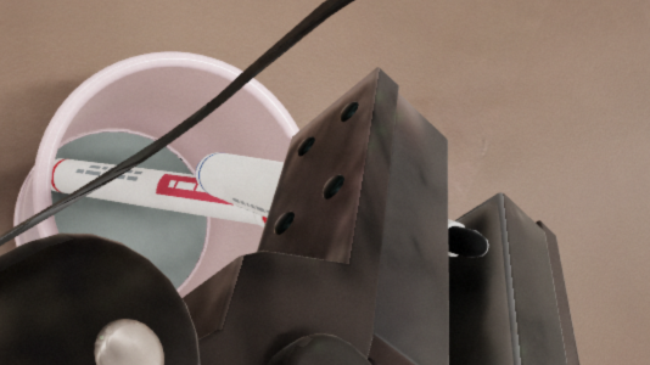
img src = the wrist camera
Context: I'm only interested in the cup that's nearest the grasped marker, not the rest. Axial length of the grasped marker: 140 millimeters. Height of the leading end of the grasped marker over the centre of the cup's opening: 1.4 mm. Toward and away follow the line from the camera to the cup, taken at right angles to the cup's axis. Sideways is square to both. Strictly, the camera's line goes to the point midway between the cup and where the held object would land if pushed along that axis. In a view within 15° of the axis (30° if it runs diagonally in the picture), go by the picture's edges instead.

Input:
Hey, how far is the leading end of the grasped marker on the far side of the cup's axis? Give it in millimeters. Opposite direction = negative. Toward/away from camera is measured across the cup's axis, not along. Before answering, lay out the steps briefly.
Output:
Leading end at (213, 172), cup at (190, 188)
Gap along the axis ≈ 1.4 mm
Pushed straight in, it lands at (211, 173)
Its miss has a component of 25.0 px away from the camera
Scale that way ≈ 3.06 px/mm
Offset = 25.0 / 3.06 = 8.2 mm
Answer: 8.2
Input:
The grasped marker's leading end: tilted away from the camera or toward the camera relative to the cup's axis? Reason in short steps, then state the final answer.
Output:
Leading end at (213, 172)
50 mm back along its center line: (265, 187)
If it were straight, that would be at (277, 140)
The difference has a component of 29.2 px toward the camera
At about 3.58 px/mm, that's 29.2 / 3.58 = 8.2 mm
Its back end leans asin(8.2 / 50) = 9° that way, so its leading end points away from the camera
Answer: away
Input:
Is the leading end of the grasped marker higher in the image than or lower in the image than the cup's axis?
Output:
higher
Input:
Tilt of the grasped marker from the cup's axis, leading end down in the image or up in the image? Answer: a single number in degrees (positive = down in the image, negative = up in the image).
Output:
-10
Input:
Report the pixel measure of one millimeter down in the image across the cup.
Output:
3.2
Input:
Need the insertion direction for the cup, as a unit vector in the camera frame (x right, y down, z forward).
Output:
[-0.51, 0.19, 0.84]
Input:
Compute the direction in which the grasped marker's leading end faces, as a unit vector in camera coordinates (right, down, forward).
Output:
[-0.45, -0.05, 0.89]
